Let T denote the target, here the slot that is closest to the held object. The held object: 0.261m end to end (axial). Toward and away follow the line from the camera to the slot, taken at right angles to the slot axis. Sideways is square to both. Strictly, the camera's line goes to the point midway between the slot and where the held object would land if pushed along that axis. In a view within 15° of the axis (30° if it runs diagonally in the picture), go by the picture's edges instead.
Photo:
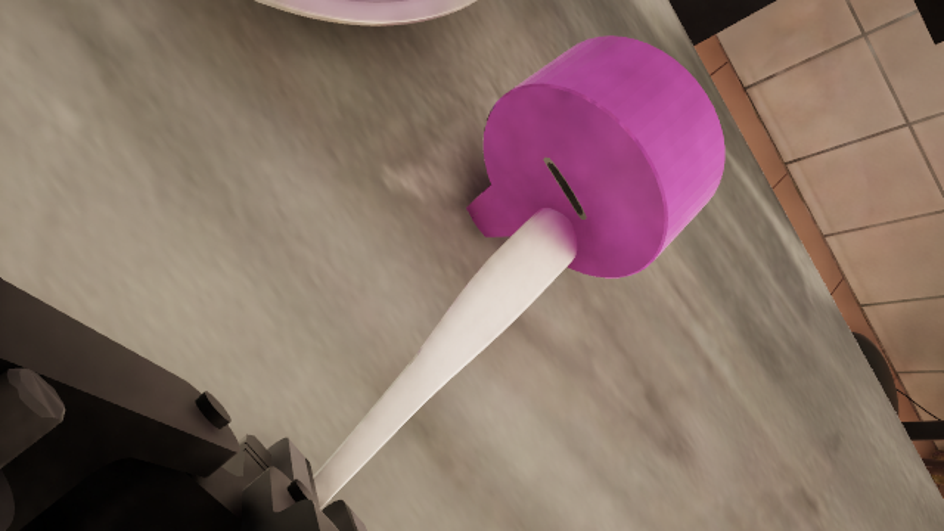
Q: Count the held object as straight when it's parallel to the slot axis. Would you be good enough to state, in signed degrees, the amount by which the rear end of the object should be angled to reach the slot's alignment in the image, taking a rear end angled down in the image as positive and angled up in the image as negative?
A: -4°

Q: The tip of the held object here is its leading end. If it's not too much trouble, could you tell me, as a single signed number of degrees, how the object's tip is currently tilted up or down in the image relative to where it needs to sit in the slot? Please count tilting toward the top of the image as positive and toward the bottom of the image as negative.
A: +4°

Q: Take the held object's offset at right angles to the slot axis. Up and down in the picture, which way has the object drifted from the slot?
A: Down

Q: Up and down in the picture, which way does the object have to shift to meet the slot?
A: Up

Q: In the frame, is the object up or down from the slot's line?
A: It's down from the line in the frame.
